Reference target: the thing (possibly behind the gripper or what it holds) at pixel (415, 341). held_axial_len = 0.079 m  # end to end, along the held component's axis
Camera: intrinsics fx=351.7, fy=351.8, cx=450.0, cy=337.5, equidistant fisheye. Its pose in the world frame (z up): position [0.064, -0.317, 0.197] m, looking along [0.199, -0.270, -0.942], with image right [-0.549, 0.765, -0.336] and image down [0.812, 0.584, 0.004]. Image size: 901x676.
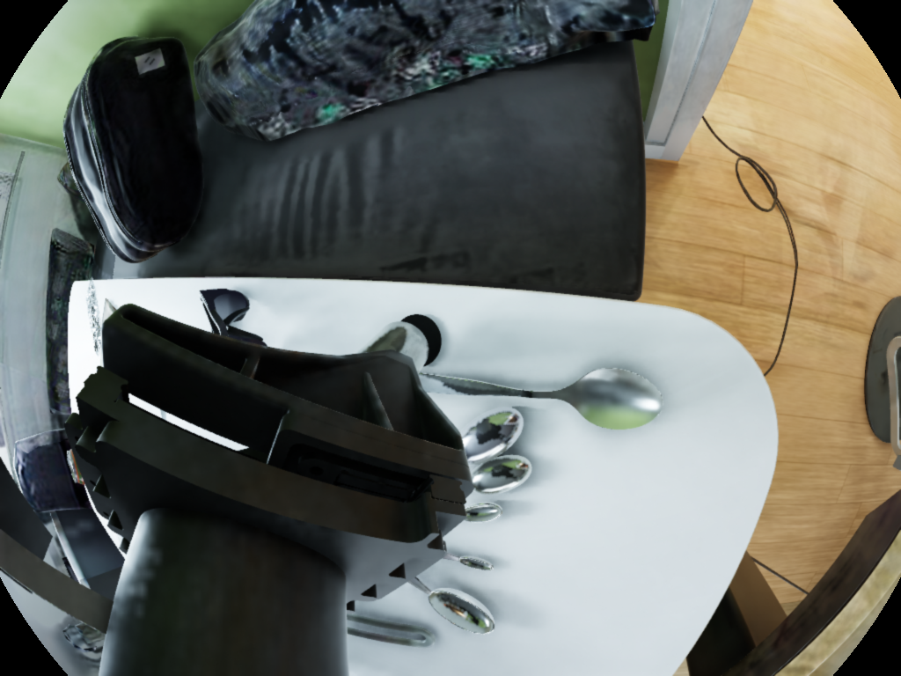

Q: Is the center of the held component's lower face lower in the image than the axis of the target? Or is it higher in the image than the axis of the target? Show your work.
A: Leading end at (401, 347), target at (415, 341)
Gap along the axis ≈ 13.0 mm
Pushed straight on, it lands at (411, 347)
Its miss has a component of 6.0 px down in the image
Scale that way ≈ 1.63 px/mm
Offset = 6.0 / 1.63 = 3.7 mm
So: Lower
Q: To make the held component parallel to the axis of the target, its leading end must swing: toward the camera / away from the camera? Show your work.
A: Leading end at (401, 347)
10 mm back along its center line: (396, 354)
If it were straight, that would be at (393, 348)
The difference has a component of 2.0 px toward the camera
At about 1.57 px/mm, that's 2.0 / 1.57 = 1.3 mm
Its back end leans asin(1.3 / 10) = 7° that way, so its leading end points away from the camera
So: Toward
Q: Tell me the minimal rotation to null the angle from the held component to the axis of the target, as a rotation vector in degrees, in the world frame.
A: [18, -11, 0]
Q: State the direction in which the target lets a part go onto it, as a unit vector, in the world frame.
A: [0.00, 0.00, -1.00]
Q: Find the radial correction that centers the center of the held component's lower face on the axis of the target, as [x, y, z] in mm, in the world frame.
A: [-4.8, 0.1, 0.0]
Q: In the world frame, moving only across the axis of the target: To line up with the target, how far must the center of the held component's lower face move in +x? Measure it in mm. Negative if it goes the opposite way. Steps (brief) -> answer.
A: Move down in the image ≈ -3.7 mm, along [0.78, 0.62, 0.00]
Move away from the camera ≈ -3.1 mm, along [0.62, -0.78, 0.00]
x: -3.7 × 0.78 + -3.1 × 0.62 = -4.8 mm
So: -4.8
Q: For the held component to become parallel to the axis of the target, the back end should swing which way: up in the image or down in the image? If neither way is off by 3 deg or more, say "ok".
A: Up
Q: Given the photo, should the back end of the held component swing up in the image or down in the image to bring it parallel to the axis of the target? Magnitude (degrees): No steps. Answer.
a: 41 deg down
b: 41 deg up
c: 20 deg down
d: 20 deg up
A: d
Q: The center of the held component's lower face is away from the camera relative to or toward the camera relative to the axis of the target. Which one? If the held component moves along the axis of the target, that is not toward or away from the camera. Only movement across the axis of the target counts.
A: Away
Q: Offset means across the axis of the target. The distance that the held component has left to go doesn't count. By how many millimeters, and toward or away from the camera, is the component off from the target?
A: 3.1 mm away from the camera.
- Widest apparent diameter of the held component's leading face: 55 px
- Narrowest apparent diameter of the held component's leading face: 48 px
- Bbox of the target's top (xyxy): [392, 314, 440, 367]
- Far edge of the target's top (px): (392, 342)
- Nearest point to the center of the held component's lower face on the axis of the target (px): (406, 341)
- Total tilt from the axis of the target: 22 deg
